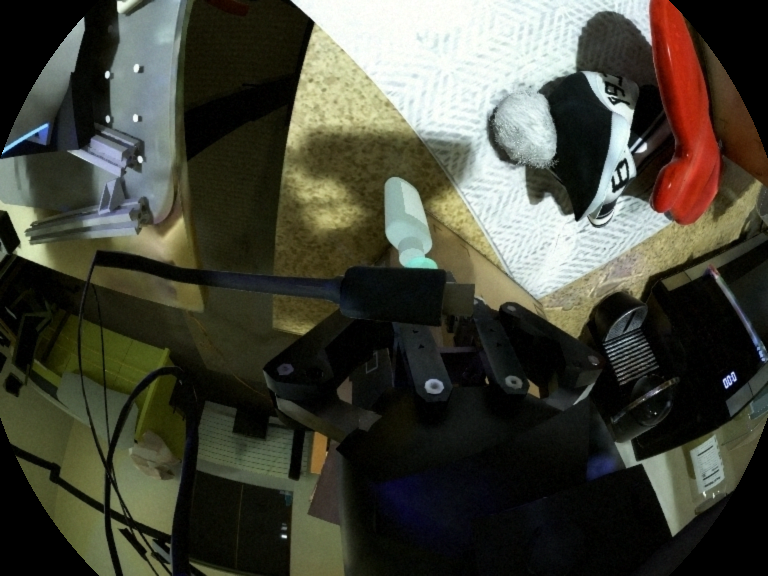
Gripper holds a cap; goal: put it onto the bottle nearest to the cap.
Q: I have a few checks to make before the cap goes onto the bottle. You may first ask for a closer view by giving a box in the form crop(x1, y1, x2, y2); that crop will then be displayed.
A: crop(360, 220, 460, 320)
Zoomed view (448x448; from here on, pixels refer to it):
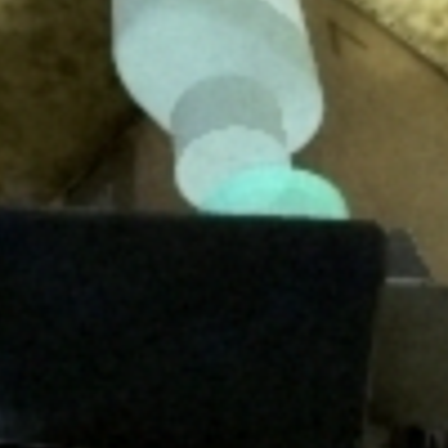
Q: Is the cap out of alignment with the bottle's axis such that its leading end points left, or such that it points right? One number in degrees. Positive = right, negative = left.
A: 0
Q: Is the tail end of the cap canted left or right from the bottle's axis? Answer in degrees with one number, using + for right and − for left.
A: 0
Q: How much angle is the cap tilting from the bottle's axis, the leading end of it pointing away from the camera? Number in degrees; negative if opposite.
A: -1
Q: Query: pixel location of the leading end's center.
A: (270, 224)
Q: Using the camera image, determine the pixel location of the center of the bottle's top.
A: (233, 172)
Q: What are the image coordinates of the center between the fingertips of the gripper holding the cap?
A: (274, 293)
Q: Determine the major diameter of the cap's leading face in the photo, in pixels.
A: 155 px
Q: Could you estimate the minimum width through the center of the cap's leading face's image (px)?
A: 112 px
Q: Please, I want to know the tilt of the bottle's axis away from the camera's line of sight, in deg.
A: 41 deg
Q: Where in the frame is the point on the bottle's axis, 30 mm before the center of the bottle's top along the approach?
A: (252, 317)
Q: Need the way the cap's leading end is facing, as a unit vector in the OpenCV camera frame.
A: [-0.02, -0.73, 0.68]
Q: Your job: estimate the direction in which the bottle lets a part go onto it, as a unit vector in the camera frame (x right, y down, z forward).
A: [-0.01, -0.72, 0.69]
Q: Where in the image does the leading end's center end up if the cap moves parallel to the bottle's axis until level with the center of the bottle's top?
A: (261, 167)
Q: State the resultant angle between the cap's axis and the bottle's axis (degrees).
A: 1 deg
